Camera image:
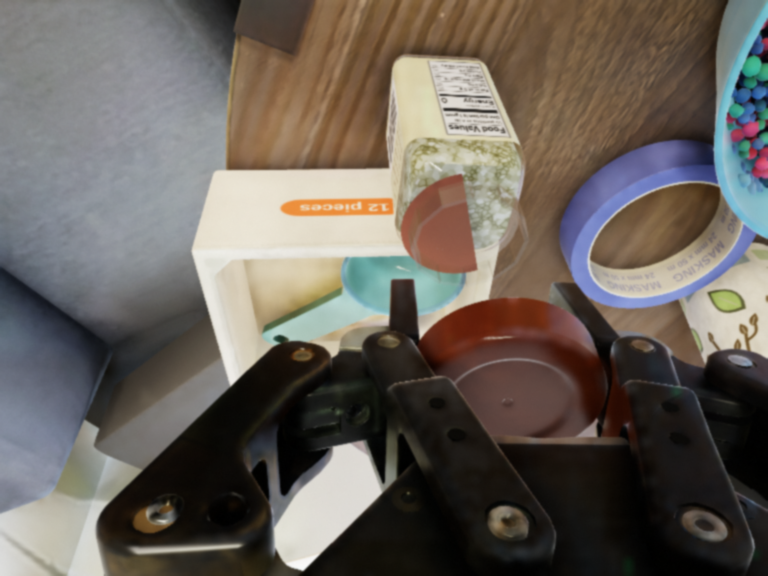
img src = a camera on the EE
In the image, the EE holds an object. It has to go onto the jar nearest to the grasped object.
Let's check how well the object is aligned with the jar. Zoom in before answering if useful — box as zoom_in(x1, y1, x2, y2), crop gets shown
zoom_in(290, 50, 710, 470)
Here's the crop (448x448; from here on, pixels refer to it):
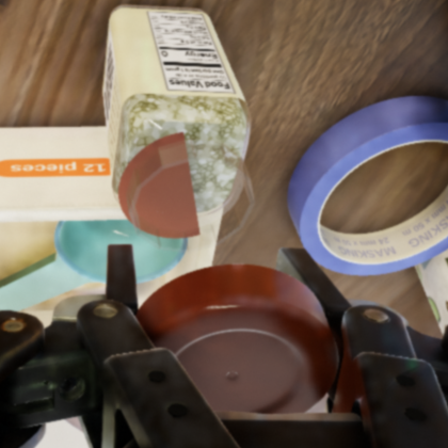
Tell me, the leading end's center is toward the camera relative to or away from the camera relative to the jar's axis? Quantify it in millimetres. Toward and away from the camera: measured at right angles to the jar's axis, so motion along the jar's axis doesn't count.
toward, 10.4 mm
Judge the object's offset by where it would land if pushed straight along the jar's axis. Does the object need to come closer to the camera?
No.
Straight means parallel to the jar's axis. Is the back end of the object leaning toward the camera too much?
Yes
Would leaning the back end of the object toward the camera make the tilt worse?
Yes
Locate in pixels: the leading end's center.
[224, 338]
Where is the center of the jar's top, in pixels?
[191, 208]
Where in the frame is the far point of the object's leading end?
[239, 398]
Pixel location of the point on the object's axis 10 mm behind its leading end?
[231, 371]
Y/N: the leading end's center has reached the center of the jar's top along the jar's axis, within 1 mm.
no
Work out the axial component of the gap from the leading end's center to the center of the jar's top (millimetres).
57.7 mm
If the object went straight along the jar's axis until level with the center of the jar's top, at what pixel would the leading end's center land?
[185, 182]
